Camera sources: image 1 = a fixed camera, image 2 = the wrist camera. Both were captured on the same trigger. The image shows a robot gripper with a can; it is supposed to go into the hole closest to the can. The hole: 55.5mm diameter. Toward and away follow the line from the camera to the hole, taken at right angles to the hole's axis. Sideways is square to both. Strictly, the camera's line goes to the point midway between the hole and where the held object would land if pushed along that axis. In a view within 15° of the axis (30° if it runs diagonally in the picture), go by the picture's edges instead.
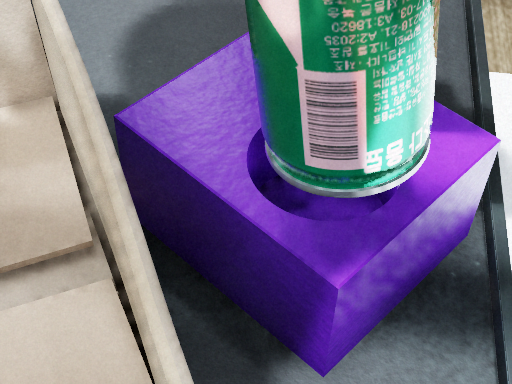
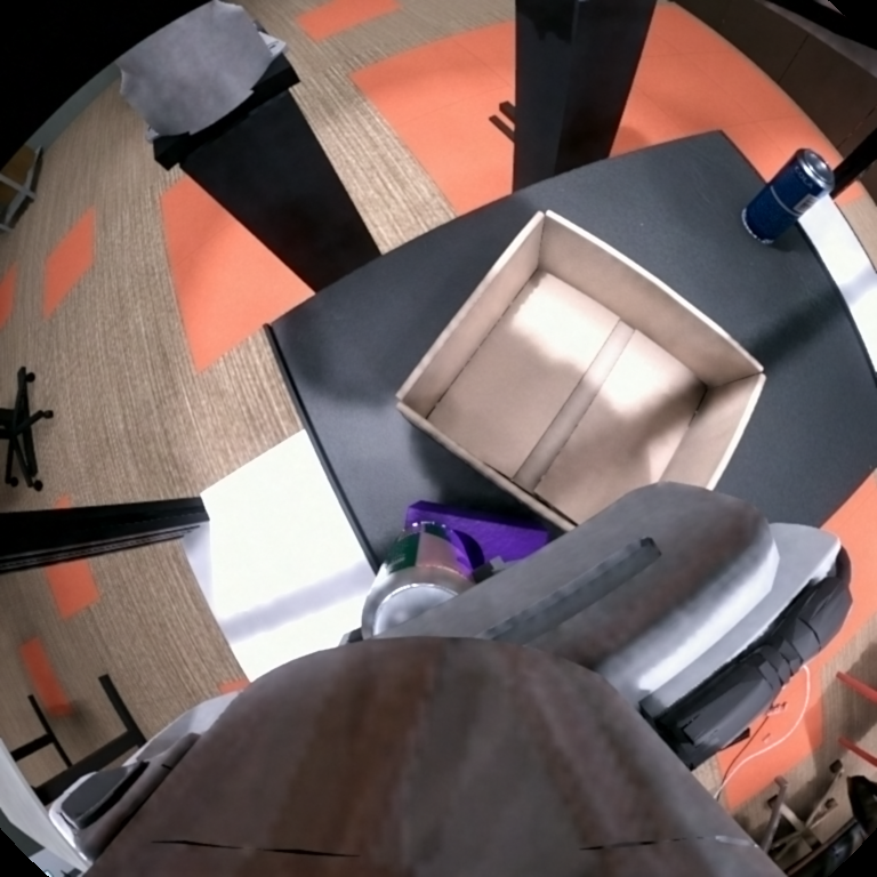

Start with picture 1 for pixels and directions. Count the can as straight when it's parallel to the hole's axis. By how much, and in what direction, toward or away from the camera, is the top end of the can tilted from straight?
3.2° away from the camera
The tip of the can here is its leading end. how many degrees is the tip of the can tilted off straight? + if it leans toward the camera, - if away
+3.2°
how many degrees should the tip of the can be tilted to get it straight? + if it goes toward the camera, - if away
-3.2°
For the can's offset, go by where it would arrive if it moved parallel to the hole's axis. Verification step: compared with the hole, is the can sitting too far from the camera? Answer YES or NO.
NO
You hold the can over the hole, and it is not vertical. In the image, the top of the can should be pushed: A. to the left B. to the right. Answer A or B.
B
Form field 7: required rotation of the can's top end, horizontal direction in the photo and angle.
Right, 7.8°
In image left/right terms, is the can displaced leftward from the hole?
No
